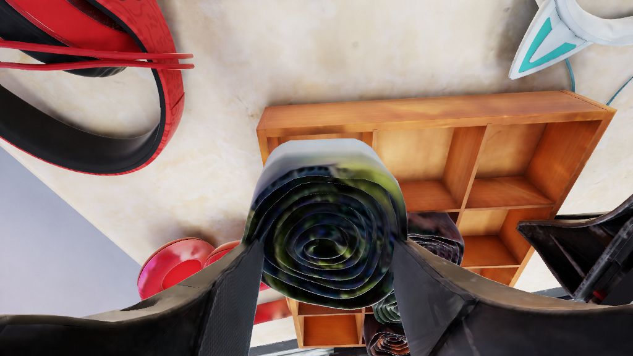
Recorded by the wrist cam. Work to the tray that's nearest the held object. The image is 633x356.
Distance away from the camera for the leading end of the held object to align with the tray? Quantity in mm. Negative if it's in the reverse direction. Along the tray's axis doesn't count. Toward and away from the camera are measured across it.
13.3
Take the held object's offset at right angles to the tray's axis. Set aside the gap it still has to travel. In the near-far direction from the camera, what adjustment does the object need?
Move it farther from the camera.
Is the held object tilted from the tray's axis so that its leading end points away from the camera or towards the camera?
Away
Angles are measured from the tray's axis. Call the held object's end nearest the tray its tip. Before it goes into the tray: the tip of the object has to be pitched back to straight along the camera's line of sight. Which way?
Toward the lens
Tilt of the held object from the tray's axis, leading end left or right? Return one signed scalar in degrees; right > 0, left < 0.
1
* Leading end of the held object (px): (323, 193)
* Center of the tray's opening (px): (322, 178)
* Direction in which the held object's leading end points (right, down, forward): [0.02, -0.39, 0.92]
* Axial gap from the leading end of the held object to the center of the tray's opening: 37.4 mm
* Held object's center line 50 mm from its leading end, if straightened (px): (325, 249)
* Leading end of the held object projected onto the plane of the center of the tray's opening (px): (322, 165)
